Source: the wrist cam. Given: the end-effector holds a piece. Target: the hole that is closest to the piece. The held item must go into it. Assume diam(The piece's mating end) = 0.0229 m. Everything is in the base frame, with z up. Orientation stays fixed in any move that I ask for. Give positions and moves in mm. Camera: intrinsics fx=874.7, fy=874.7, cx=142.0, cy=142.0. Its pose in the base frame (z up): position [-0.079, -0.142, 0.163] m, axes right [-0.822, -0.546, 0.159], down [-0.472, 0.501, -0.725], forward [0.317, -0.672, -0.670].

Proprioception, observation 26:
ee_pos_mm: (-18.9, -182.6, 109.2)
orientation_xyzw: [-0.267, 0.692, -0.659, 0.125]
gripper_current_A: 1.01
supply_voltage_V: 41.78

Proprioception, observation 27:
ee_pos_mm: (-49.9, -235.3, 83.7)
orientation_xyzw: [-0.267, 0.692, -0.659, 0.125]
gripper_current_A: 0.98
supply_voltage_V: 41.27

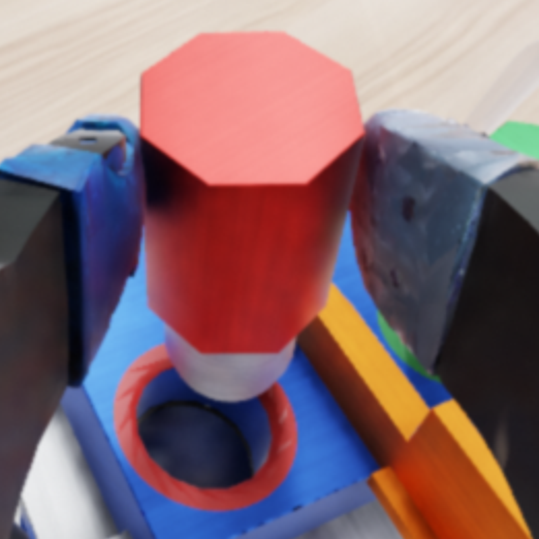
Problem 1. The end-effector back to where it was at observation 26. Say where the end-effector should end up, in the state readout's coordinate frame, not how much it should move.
(-18.9, -182.6, 109.2)
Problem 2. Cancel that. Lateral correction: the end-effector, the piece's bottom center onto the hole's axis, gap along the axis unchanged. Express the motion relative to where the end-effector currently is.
(-3.1, 11.0, 0.0)
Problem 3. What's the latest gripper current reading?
0.98 A
